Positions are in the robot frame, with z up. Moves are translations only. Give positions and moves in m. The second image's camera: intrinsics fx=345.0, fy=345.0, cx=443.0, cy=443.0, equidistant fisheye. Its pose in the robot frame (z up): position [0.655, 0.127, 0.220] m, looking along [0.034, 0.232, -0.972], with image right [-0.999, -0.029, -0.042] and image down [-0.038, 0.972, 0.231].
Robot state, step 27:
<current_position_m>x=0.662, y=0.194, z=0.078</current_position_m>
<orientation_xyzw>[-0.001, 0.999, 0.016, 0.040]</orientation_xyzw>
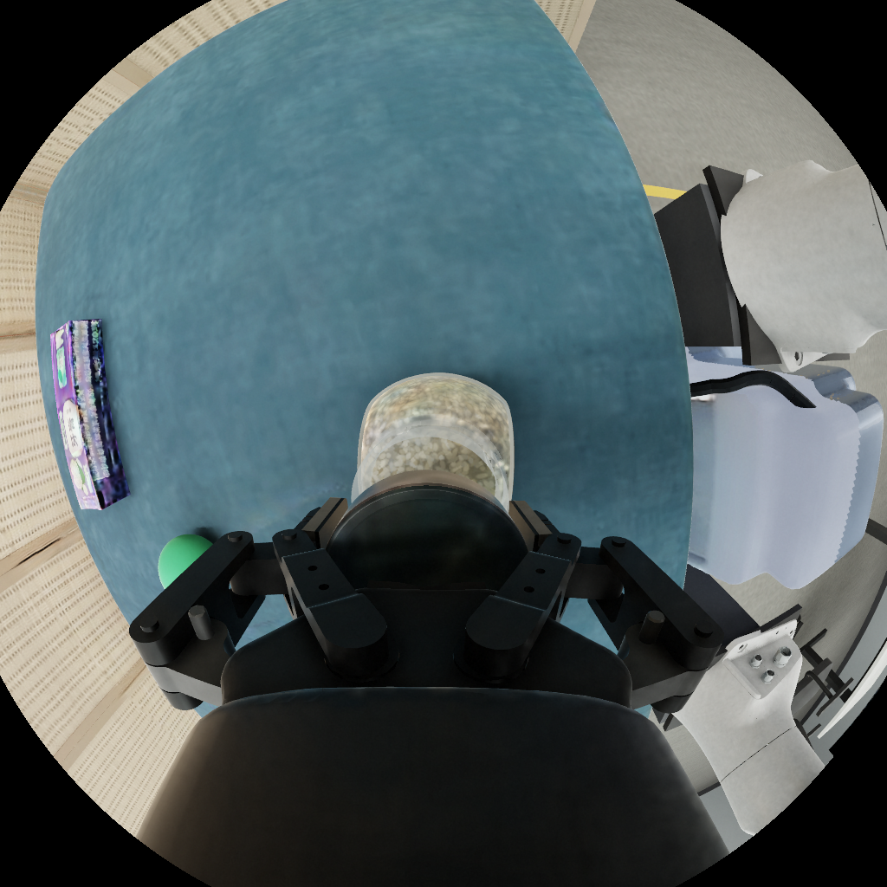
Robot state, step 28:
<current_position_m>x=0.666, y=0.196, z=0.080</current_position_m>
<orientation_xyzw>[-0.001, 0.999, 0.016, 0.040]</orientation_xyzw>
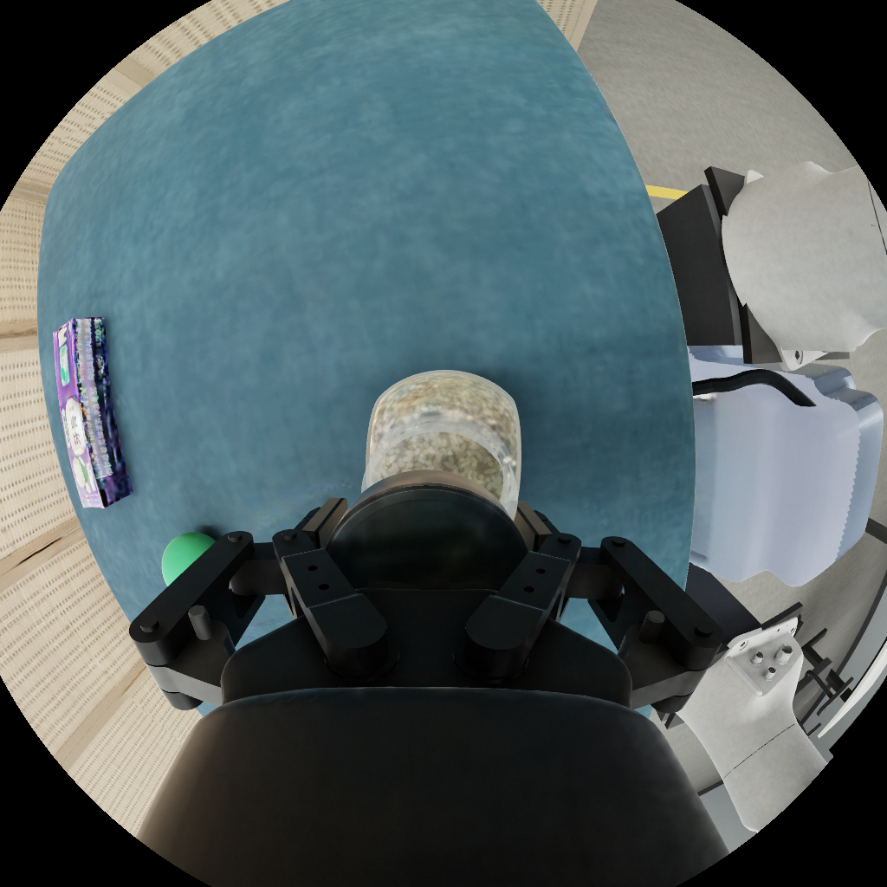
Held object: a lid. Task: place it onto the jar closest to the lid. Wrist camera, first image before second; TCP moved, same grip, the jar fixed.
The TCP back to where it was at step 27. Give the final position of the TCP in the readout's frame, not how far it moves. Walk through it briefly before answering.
Now at x=0.666, y=0.196, z=0.080
Move by x=-0.004, y=-0.002, z=-0.002
x: 0.666 - 0.004 = 0.662
y: 0.196 - 0.002 = 0.194
z: 0.080 - 0.002 = 0.078
=> x=0.662, y=0.194, z=0.078

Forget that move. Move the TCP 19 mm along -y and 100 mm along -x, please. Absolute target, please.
x=0.566, y=0.177, z=0.080
